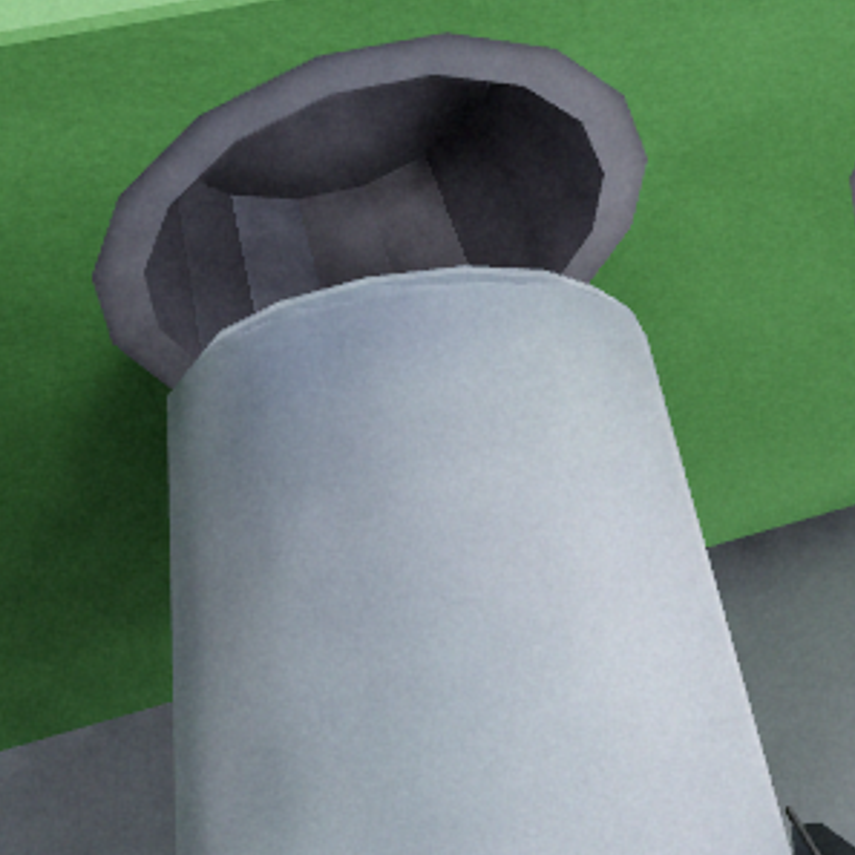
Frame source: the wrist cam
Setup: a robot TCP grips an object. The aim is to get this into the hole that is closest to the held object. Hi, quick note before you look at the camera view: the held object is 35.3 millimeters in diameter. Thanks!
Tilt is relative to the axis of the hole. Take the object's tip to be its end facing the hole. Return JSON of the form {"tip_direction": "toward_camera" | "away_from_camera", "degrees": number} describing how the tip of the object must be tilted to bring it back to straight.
{"tip_direction": "away_from_camera", "degrees": 12}
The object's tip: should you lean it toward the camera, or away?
away
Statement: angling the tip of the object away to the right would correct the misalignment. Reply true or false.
false
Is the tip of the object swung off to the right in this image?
Yes.
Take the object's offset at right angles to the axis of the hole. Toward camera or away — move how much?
4 mm toward the camera.
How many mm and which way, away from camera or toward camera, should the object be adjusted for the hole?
4 mm toward the camera.
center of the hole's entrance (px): [383, 249]
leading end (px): [404, 349]
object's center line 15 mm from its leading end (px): [436, 563]
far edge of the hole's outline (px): [420, 365]
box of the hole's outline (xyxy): [148, 78, 604, 384]
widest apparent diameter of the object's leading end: 452 px
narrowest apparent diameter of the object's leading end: 145 px
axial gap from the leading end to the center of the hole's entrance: 6 mm
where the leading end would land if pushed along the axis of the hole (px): [383, 283]
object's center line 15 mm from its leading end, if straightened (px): [466, 542]
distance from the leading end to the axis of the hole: 4 mm
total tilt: 15°
